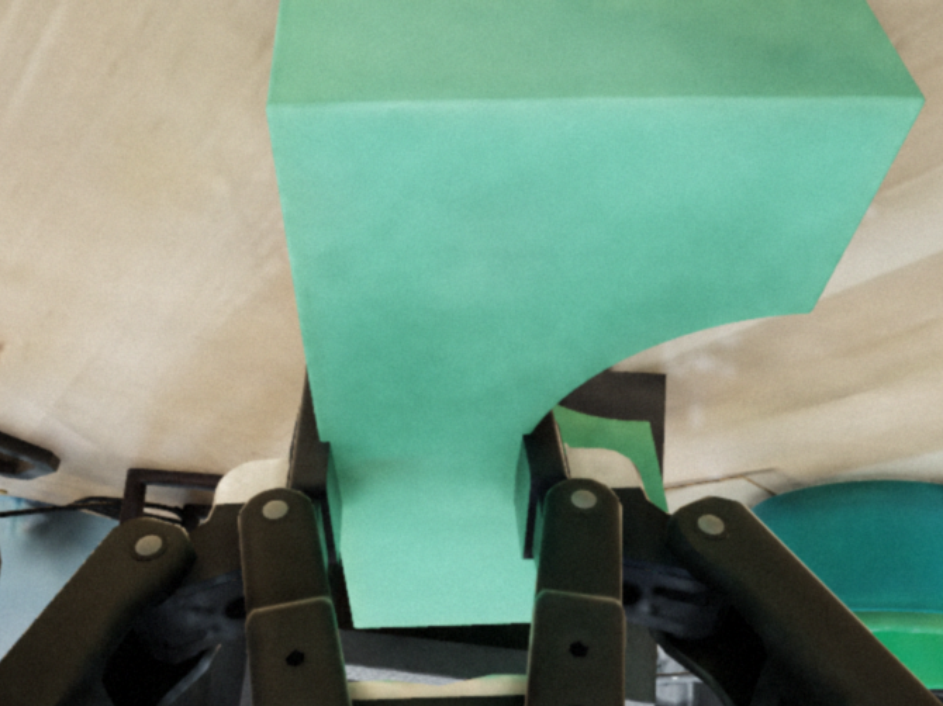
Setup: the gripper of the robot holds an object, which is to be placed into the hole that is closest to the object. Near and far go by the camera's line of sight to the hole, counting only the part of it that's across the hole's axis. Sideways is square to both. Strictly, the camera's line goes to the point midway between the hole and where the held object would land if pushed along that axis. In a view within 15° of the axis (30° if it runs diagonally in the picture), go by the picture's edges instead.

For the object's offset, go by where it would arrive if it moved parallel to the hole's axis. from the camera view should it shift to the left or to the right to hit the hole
to the left
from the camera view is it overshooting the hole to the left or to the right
to the right
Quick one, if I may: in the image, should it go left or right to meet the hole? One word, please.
left
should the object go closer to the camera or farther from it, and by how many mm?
farther from the camera, 8.7 mm
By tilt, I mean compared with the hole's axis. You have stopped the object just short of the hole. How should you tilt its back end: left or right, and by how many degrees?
Left, 14°
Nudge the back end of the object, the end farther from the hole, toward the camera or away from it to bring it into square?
Toward the camera
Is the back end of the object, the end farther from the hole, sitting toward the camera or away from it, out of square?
Away from it
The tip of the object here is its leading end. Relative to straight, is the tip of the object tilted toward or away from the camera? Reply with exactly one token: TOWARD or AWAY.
TOWARD
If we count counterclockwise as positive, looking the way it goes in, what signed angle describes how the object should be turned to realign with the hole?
-11°
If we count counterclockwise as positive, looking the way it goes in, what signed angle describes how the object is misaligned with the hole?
11°
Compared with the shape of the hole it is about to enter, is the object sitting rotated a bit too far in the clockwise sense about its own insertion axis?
No
